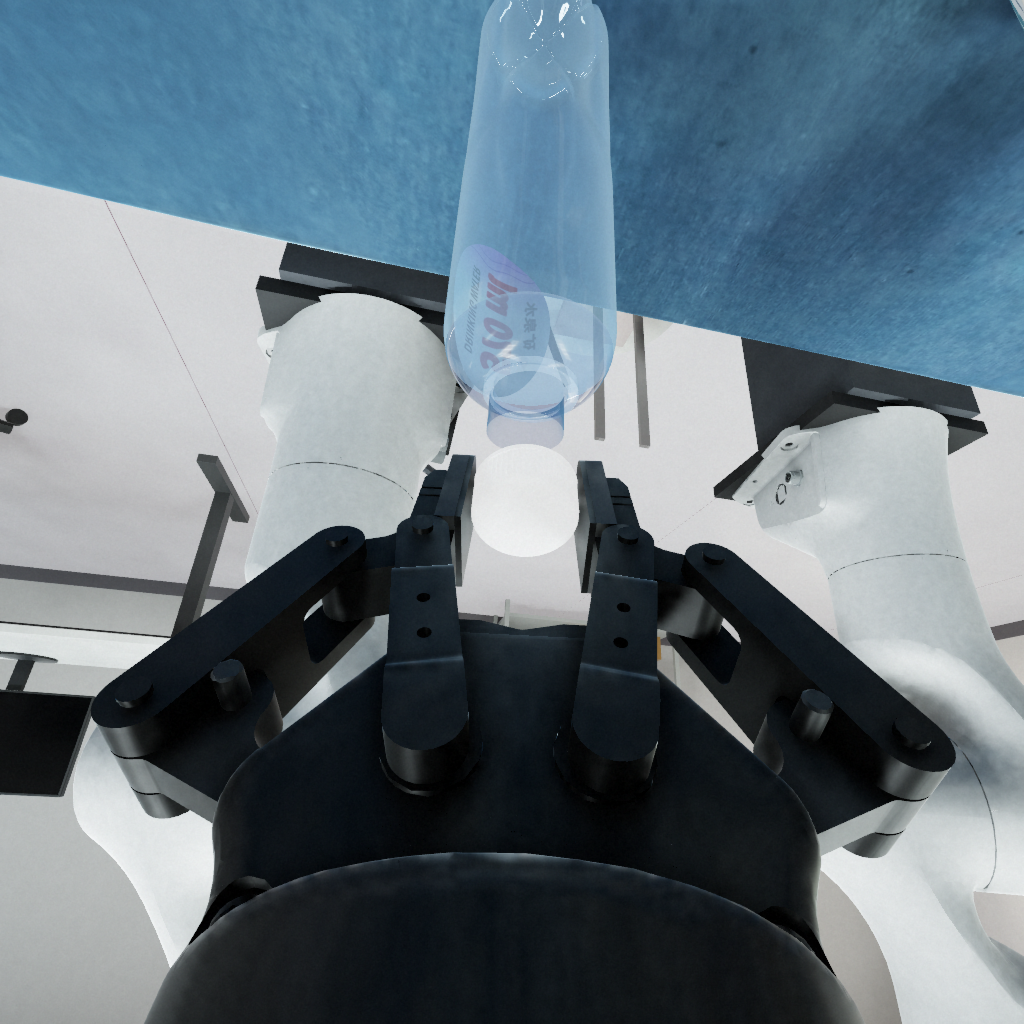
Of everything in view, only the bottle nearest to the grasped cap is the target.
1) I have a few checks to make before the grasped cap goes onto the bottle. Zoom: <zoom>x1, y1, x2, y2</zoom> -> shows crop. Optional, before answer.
<zoom>390, 260, 710, 580</zoom>
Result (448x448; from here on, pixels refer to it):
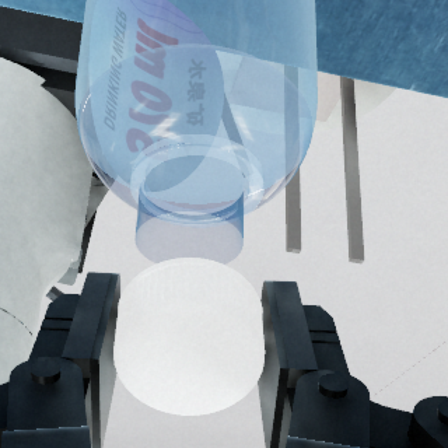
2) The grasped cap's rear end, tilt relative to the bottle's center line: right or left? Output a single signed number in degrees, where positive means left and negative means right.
-1.0
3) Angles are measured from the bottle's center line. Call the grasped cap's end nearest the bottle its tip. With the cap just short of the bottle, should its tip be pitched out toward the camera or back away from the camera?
Out toward the camera
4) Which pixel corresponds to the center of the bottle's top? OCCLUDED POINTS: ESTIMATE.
x=196, y=190
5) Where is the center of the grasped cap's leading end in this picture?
x=189, y=319
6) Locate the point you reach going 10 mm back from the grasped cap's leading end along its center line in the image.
x=189, y=348
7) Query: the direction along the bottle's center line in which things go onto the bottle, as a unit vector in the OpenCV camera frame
[0.05, -0.91, 0.42]
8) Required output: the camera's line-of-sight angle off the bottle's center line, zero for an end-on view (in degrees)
53.4
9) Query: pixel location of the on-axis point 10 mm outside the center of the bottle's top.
x=195, y=226
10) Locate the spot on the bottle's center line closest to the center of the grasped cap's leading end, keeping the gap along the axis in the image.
x=190, y=318
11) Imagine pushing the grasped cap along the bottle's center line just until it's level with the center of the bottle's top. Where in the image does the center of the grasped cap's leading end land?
x=195, y=191
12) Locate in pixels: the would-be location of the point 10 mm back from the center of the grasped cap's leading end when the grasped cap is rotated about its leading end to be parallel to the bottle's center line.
x=187, y=361
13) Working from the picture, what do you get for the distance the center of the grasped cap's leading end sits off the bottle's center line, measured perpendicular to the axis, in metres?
0.0005
